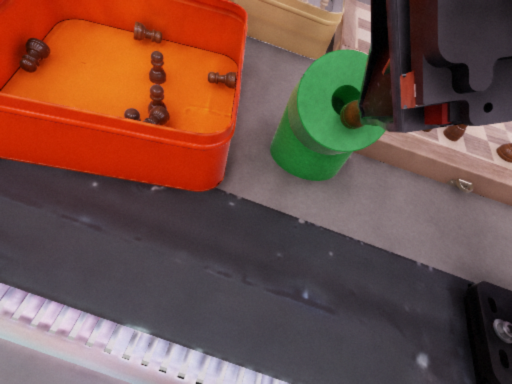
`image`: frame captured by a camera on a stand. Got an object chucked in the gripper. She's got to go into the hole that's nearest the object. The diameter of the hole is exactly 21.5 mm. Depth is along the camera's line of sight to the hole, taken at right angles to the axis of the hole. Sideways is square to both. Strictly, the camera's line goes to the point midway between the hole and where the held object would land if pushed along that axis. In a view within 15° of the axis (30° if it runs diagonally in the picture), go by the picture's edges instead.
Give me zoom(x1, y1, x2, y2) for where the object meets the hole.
zoom(310, 70, 410, 170)
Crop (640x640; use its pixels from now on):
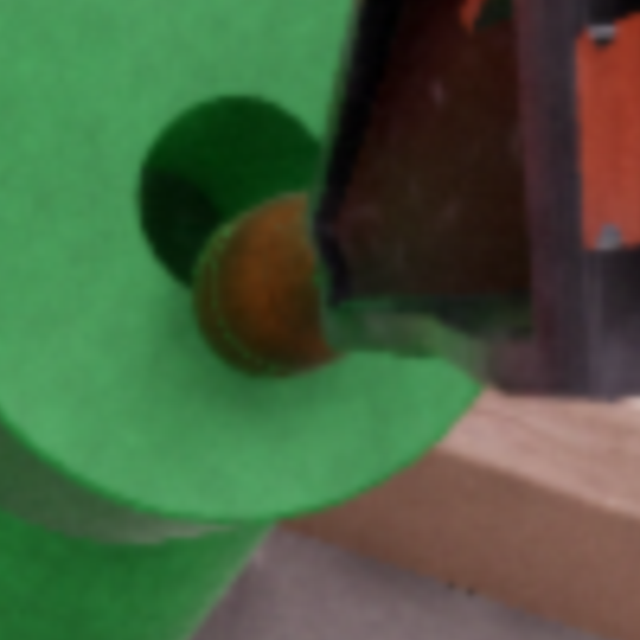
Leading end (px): (273, 295)
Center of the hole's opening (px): (236, 198)
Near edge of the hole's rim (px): (148, 246)
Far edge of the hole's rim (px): (323, 150)
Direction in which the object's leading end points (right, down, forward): [-0.07, -0.06, 1.00]
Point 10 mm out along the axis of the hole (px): (272, 175)
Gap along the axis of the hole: 2 mm
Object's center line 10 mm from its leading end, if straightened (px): (312, 277)
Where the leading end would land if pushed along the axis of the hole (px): (267, 298)
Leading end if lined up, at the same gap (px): (242, 194)
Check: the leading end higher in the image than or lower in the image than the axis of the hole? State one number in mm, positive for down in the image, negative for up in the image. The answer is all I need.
11
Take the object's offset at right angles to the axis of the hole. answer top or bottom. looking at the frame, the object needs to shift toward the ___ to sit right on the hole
top
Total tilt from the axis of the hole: 0.3°
